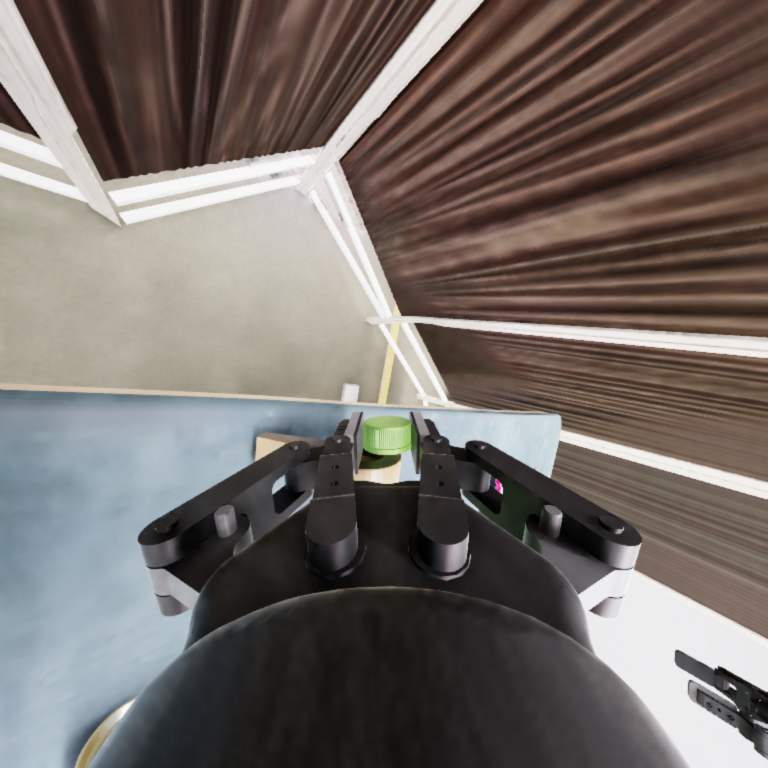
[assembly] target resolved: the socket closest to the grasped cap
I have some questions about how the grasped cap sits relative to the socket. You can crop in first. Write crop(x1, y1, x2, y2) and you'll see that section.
crop(290, 330, 480, 520)
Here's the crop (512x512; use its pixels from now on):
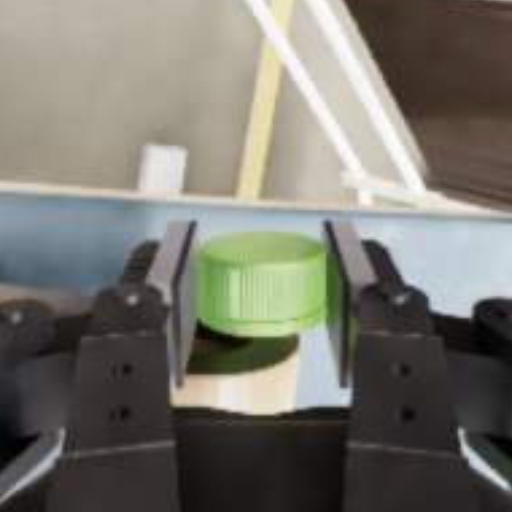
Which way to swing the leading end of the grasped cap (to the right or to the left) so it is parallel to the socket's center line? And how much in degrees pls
7.4° left
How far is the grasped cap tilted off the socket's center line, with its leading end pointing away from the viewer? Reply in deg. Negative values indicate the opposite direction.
0.1
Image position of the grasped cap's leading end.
(262, 311)
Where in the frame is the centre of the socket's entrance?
(191, 324)
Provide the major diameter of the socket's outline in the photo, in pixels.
134
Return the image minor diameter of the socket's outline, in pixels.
52
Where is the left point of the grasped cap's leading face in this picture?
(197, 312)
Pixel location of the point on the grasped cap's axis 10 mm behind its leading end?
(261, 269)
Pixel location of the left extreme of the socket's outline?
(125, 317)
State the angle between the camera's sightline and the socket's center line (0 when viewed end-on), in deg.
68.1
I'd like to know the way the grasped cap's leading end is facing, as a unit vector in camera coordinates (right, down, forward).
[0.01, 0.99, 0.11]
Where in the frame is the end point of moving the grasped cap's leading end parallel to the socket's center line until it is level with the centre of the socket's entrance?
(259, 332)
